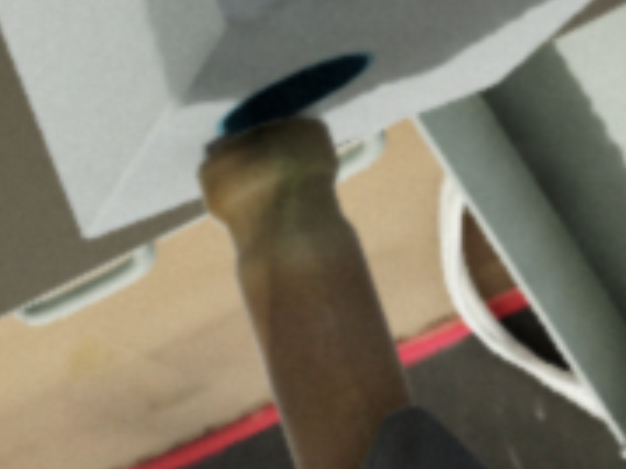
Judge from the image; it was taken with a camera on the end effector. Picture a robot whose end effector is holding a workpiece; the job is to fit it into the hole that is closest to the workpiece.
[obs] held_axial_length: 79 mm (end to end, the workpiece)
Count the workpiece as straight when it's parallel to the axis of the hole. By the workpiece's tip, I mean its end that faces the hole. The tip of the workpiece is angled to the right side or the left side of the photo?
It is angled to the right side.
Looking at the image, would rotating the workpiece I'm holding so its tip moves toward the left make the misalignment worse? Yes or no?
No
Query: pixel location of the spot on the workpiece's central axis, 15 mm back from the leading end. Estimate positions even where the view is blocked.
(311, 281)
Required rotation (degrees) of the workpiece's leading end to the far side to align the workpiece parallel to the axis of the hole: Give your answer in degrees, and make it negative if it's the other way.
-8
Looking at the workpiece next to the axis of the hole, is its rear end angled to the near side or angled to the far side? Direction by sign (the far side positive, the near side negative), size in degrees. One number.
-8
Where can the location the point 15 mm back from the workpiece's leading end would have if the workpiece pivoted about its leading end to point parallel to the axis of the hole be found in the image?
(319, 281)
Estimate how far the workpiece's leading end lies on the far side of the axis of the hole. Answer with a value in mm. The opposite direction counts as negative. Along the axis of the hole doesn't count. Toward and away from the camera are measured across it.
8.2
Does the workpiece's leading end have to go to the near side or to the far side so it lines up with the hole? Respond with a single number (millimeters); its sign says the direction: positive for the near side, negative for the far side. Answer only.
8.2
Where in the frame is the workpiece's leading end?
(258, 142)
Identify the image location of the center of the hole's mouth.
(295, 93)
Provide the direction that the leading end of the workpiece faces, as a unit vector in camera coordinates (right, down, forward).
[-0.37, -0.83, 0.41]
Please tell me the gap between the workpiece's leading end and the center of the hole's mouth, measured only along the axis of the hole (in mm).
1.2
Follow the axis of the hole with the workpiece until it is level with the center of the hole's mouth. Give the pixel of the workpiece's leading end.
(253, 131)
